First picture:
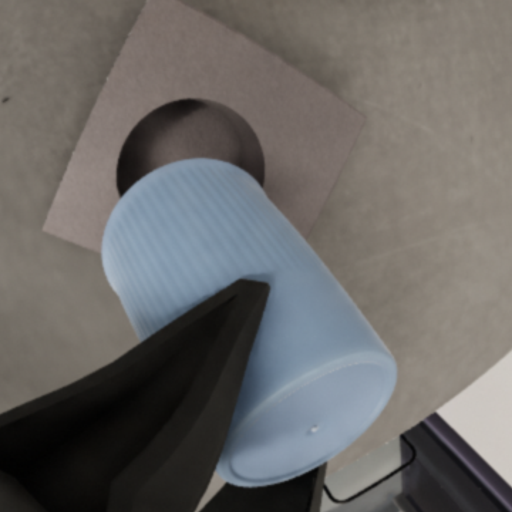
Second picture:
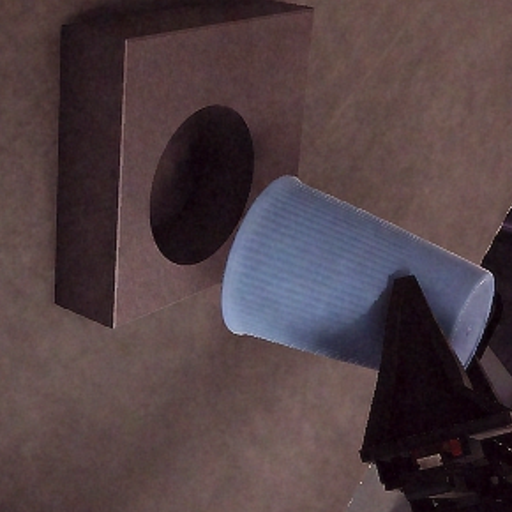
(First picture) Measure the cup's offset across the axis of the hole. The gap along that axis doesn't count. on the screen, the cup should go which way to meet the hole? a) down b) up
b
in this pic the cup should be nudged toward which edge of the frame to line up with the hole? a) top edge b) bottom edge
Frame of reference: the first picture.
a
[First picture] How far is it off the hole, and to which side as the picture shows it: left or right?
11.0 mm to the left
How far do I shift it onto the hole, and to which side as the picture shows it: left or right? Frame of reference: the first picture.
11.0 mm to the right
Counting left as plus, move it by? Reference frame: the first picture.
-11.0 mm
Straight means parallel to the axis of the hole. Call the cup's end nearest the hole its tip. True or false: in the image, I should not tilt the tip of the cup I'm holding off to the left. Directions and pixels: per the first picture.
True
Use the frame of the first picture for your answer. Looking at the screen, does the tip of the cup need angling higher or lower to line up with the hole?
Lower
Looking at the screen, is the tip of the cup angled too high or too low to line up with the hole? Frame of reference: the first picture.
Too high
